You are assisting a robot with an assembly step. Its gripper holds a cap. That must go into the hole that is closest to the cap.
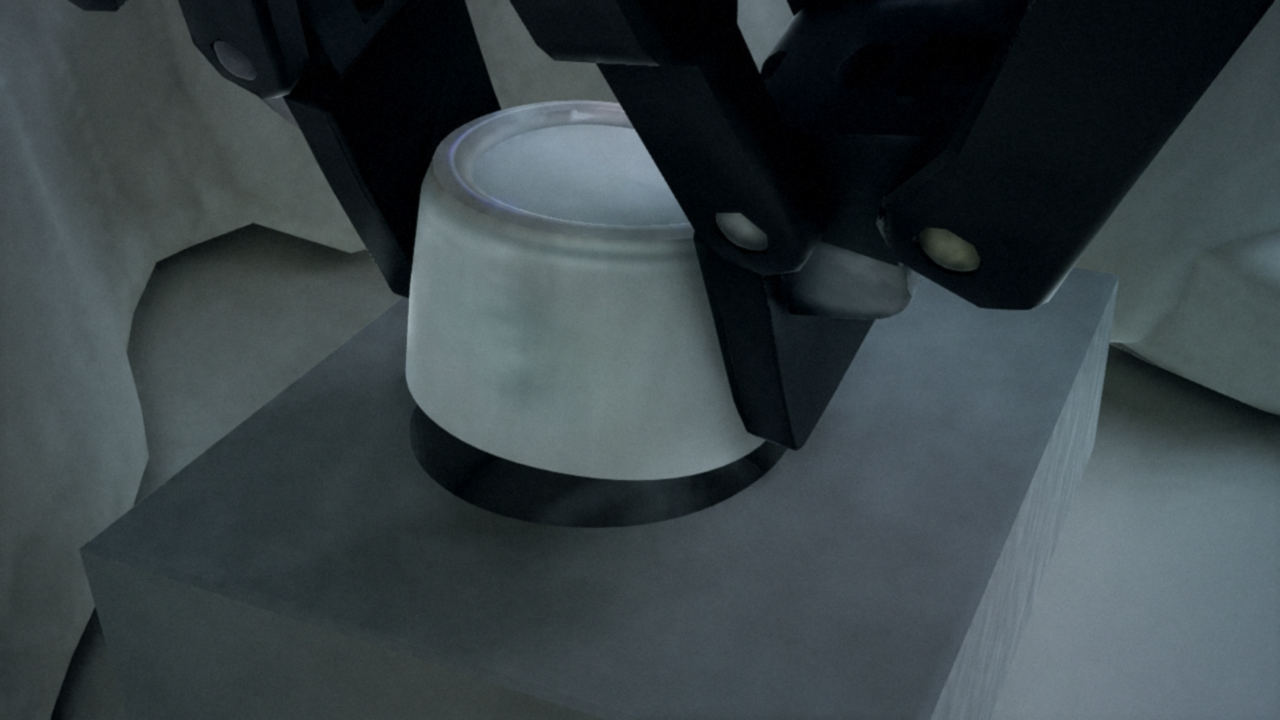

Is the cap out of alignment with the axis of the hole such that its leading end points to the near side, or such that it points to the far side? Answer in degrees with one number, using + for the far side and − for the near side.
-1
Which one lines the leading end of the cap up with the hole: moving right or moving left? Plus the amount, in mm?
Right, 0.4 mm
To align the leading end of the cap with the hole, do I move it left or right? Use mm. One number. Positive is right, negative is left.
0.4
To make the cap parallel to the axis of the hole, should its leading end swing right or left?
Right
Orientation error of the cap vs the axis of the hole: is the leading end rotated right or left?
Left
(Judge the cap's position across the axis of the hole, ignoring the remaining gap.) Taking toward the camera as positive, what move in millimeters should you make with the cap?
0.7 mm
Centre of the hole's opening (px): (603, 411)
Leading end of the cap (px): (598, 377)
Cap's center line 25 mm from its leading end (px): (619, 180)
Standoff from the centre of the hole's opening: 4.4 mm
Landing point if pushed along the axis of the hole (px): (600, 408)
